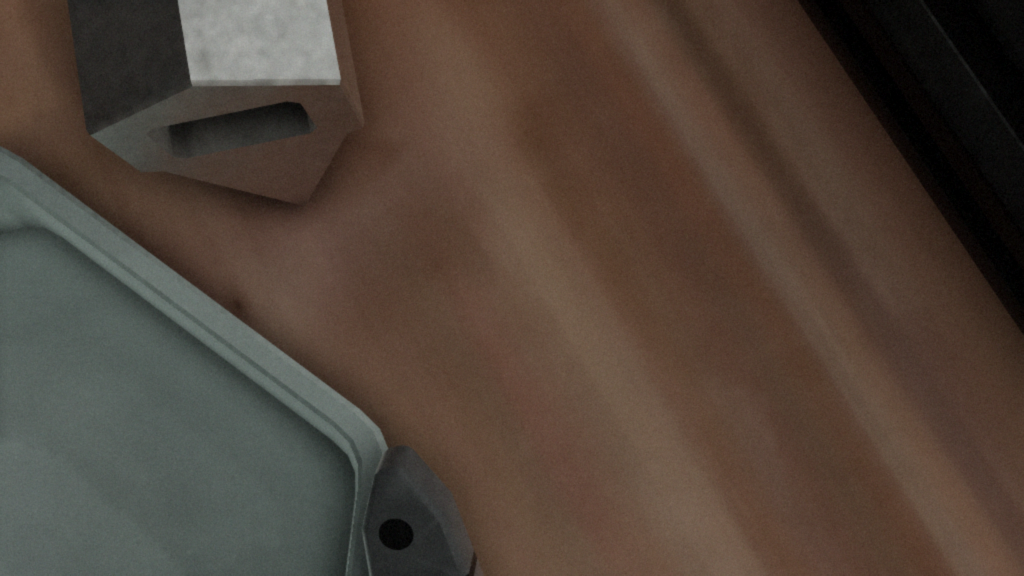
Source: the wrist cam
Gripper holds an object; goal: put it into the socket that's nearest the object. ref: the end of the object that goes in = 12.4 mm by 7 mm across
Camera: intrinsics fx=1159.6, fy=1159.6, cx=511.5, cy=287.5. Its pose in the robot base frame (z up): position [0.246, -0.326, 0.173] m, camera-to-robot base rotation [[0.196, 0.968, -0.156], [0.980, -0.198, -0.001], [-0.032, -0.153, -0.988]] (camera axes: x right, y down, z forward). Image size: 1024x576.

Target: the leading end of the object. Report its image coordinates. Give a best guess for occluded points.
[392, 456]
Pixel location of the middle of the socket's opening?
[234, 131]
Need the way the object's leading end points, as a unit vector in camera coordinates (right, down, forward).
[-0.22, -0.94, -0.27]
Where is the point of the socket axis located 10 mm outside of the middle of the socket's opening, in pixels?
[248, 211]
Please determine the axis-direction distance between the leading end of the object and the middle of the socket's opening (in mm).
41 mm
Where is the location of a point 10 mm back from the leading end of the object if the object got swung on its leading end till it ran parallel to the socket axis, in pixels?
[408, 543]
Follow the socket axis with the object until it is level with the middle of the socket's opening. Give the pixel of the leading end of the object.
[330, 114]
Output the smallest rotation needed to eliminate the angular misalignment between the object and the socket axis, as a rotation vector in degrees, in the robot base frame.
[0, -25, -2]
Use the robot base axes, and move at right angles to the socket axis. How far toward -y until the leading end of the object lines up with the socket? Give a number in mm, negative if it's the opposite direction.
+11
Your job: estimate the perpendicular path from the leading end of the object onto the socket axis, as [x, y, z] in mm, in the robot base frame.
[0.0, -11.4, 1.0]
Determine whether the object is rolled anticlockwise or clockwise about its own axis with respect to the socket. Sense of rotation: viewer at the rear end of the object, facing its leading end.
anticlockwise
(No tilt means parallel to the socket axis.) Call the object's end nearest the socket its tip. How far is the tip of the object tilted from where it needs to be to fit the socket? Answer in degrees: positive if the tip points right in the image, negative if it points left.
-6°
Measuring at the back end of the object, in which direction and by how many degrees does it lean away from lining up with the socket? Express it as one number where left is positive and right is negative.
-6°
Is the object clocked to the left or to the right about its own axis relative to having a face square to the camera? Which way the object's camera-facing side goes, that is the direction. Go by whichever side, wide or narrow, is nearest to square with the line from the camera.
left
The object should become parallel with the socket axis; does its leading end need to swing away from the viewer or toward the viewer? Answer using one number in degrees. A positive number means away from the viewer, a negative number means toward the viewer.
+24
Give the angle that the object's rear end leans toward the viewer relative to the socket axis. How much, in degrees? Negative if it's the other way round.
-24
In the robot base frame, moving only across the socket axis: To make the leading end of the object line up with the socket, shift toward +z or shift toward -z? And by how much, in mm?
+z, 1 mm
